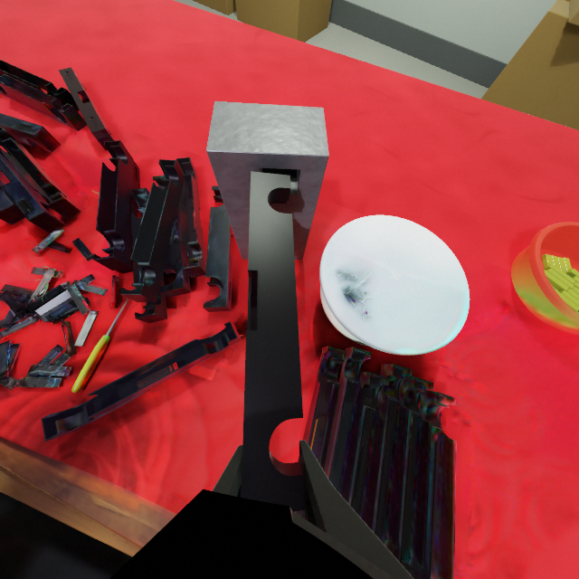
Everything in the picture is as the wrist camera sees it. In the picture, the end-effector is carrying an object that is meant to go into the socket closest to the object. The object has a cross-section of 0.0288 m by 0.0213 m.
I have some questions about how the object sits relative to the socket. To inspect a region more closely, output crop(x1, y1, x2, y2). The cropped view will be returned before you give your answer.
crop(170, 70, 410, 310)
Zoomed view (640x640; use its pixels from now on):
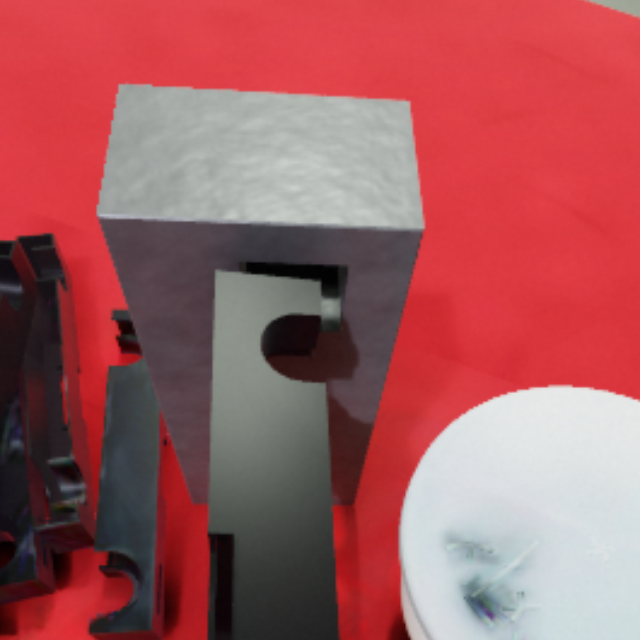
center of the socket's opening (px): [293, 299]
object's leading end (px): [266, 306]
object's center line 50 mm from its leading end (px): [267, 453]
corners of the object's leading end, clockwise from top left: [215, 270], [320, 281], [309, 338], [217, 330]
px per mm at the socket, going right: 3.2
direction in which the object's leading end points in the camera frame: [-0.04, -0.94, 0.33]
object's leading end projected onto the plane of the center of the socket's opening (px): [266, 278]
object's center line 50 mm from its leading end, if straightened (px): [263, 452]
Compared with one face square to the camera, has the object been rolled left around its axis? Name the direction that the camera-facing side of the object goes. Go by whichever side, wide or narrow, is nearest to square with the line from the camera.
no
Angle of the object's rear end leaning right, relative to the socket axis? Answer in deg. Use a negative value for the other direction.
1
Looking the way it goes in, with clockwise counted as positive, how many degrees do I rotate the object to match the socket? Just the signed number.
-5
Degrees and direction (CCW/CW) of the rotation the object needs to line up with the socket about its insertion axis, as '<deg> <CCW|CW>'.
5 CCW
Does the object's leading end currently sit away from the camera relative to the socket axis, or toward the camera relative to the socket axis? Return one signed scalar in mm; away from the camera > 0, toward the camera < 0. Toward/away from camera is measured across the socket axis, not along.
-7.2
